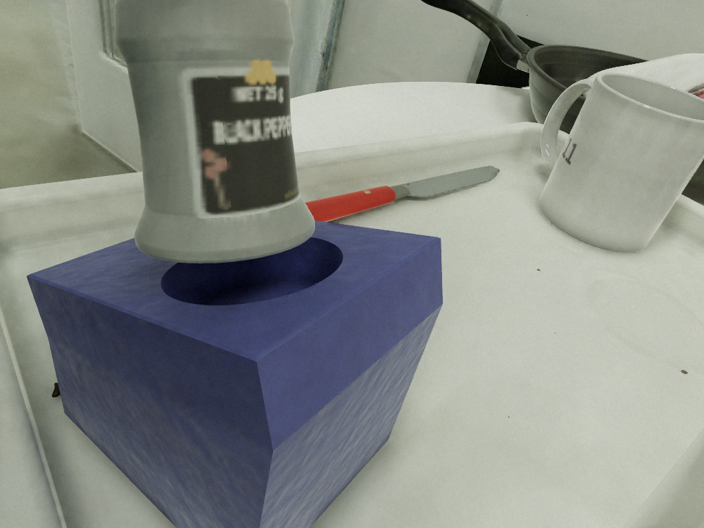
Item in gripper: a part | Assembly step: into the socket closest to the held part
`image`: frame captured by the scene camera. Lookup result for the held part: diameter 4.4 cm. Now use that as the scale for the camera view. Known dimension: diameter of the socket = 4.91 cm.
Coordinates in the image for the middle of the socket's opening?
(253, 265)

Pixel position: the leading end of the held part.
(228, 235)

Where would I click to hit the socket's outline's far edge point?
(247, 238)

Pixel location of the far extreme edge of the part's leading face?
(226, 214)

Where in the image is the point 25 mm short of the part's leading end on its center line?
(218, 135)

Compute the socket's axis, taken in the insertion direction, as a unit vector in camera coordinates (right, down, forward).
[0.09, 0.93, 0.37]

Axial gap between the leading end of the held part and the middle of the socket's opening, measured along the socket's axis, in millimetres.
11.1 mm

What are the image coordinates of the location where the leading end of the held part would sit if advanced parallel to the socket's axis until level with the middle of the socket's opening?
(236, 275)

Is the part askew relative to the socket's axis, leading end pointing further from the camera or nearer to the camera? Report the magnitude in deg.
1° nearer

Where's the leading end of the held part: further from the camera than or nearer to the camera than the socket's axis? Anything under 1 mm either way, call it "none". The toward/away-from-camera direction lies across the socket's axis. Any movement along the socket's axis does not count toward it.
nearer

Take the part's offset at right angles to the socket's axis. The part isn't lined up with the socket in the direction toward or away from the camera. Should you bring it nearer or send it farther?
Farther
